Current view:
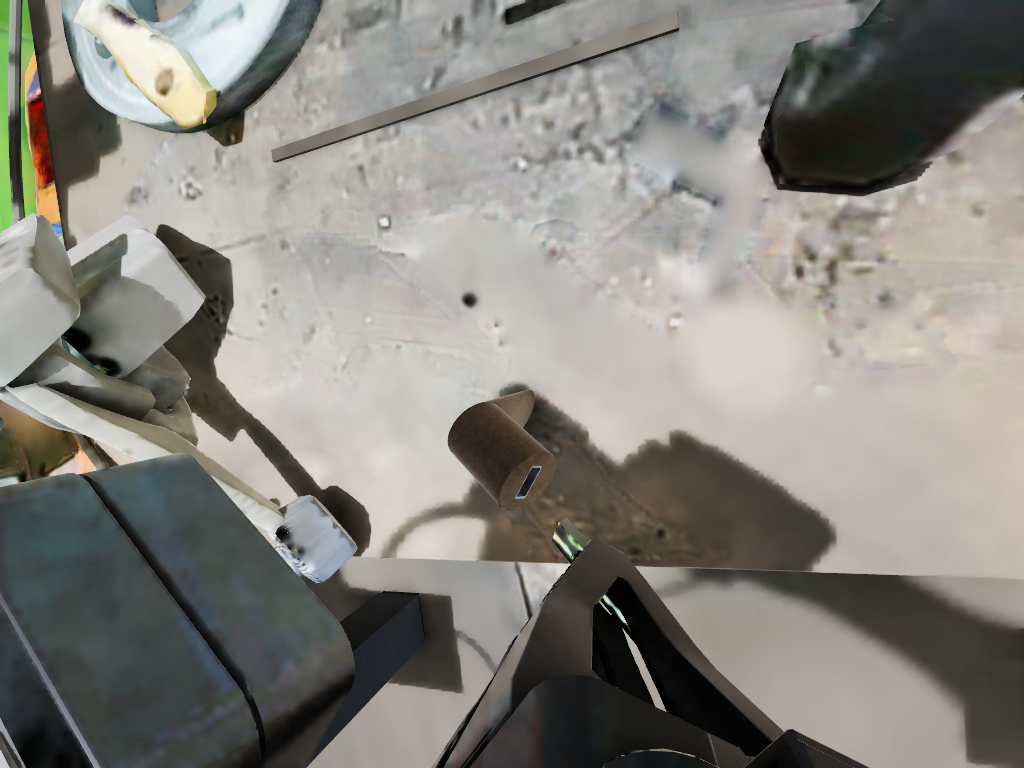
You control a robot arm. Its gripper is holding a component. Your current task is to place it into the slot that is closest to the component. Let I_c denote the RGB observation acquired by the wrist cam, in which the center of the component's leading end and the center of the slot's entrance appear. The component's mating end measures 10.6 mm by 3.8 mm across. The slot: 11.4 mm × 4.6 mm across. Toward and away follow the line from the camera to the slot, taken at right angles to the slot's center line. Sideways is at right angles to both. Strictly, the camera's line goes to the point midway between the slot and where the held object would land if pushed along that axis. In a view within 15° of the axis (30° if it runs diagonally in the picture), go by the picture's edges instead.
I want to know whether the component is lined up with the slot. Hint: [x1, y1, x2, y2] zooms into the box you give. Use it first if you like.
[490, 460, 620, 590]
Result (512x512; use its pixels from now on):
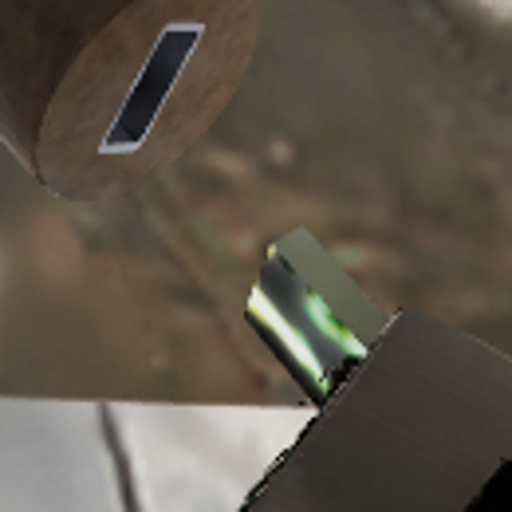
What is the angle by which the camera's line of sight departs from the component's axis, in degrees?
72
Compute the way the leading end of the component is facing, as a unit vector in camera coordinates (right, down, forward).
[-0.59, -0.58, 0.56]
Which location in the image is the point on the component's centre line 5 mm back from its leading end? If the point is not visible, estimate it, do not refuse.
[315, 320]
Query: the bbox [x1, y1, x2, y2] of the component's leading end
[240, 223, 305, 316]
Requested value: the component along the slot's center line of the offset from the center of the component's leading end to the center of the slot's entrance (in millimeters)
17.8
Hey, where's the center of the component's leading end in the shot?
[272, 270]
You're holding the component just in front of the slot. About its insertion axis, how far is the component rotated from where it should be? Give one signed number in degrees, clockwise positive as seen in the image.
-26°
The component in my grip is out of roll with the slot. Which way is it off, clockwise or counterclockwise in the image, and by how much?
Counterclockwise, by 26°.
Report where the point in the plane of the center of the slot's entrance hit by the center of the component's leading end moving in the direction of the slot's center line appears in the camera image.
[130, 124]
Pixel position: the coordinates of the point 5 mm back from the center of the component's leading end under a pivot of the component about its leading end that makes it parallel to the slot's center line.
[316, 315]
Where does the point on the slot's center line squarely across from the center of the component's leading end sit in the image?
[296, 232]
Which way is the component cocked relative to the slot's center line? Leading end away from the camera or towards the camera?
towards
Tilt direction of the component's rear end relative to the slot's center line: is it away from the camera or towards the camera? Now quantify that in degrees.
6° away
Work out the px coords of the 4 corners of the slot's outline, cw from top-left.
[164, 31], [200, 31], [139, 142], [103, 145]
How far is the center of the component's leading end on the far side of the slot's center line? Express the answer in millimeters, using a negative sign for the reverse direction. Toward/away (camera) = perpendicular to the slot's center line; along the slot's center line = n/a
1.6
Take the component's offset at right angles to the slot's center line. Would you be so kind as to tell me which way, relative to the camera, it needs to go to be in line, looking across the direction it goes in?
Toward the camera
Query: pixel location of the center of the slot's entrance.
[151, 88]
